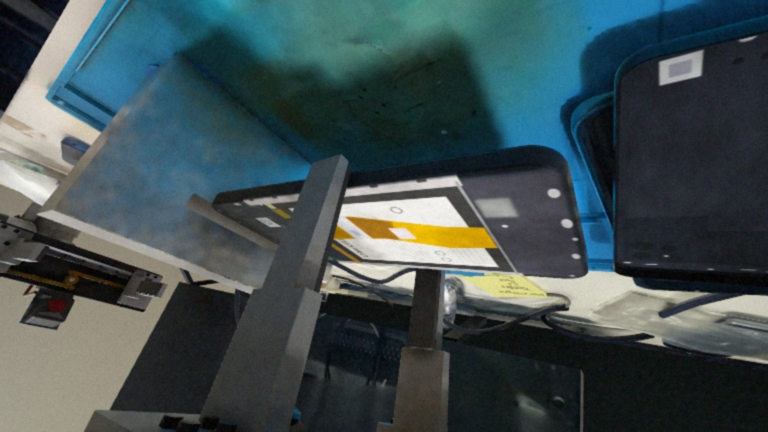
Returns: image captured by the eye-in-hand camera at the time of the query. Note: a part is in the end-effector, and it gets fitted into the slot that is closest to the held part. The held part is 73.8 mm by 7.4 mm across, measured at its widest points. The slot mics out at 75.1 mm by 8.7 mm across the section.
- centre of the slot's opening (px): x=248, y=231
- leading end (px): x=263, y=230
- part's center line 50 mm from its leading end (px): x=321, y=230
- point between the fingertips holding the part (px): x=391, y=221
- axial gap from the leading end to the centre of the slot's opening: 9.0 mm
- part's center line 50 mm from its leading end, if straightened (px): x=320, y=230
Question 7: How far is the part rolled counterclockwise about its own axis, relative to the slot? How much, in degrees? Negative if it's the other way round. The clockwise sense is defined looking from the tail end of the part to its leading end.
0
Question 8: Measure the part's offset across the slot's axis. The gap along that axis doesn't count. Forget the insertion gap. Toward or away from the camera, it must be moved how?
Toward the camera
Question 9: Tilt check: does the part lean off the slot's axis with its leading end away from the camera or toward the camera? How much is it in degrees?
0°
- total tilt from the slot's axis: 0°
